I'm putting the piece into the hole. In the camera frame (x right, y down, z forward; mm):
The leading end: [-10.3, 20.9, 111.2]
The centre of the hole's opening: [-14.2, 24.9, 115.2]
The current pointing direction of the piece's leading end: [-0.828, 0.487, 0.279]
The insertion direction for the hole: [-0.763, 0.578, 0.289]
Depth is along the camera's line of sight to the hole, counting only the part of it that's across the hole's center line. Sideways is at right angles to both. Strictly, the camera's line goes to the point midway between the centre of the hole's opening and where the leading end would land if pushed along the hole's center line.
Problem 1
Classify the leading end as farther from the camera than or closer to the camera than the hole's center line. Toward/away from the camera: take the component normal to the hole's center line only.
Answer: Closer
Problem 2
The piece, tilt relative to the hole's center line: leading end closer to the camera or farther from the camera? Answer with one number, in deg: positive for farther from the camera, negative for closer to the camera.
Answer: -1
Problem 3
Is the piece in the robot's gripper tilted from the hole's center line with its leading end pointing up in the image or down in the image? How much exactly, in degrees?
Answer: Up, 6 degrees
